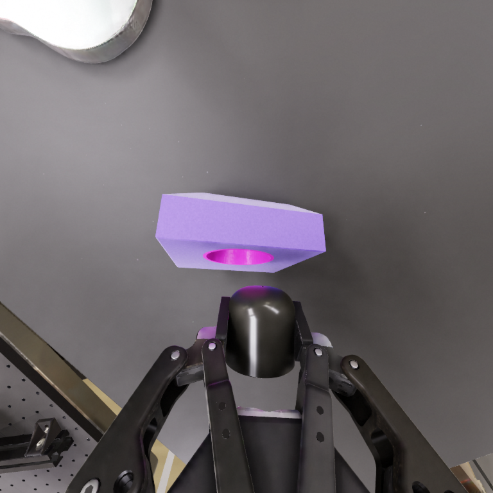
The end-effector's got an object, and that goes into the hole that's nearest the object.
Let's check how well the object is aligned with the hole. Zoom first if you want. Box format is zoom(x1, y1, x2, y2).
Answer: zoom(180, 200, 370, 390)
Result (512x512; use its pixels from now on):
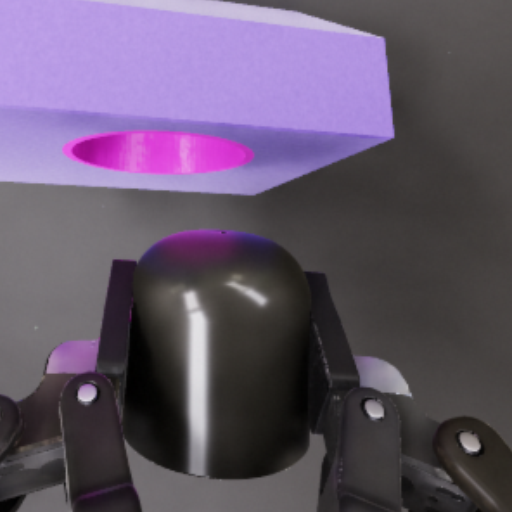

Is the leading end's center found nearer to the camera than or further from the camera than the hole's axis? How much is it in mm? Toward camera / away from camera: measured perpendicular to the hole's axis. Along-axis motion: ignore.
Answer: Can't tell exactly from this view: somewhere between 3.0 mm nearer and 7.0 mm further. A closer look or another angle would help.

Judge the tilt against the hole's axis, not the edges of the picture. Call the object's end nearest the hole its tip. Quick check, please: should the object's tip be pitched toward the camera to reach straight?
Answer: No

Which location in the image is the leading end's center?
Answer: (221, 231)

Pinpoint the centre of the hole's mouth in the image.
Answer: (158, 156)

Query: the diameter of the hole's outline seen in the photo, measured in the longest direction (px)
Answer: 174 px

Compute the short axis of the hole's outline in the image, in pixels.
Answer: 39 px

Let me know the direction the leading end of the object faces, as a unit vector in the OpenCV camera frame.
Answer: [0.05, -0.99, 0.09]

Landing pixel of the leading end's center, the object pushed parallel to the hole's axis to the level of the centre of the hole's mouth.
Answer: (221, 156)
